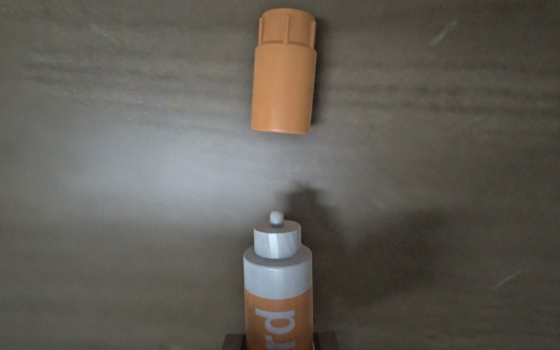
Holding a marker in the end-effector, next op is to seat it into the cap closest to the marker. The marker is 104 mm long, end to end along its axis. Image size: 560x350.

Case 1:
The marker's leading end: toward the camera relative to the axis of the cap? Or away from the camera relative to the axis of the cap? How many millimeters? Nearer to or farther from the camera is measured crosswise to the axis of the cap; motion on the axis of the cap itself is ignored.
Can't tell exactly from this view: probably between 18.0 mm toward and 1.0 mm toward. A closer look or another angle would help.

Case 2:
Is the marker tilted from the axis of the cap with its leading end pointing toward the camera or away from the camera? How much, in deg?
Away, 8 degrees

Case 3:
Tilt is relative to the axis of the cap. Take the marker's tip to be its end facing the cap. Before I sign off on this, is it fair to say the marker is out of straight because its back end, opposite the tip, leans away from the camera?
No

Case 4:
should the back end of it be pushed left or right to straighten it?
left

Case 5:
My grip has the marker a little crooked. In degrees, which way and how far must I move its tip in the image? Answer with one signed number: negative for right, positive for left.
-6°

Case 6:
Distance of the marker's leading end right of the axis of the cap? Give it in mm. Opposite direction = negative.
0.6

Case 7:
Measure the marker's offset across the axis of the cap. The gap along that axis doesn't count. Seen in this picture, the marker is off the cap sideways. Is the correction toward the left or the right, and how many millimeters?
Toward the left, 0.6 mm
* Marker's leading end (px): (276, 209)
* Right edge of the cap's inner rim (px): (305, 132)
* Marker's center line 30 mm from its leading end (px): (279, 315)
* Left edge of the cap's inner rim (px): (255, 128)
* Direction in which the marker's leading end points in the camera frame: [-0.02, -0.99, -0.10]
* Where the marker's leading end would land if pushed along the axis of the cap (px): (282, 133)
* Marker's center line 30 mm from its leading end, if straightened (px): (269, 305)
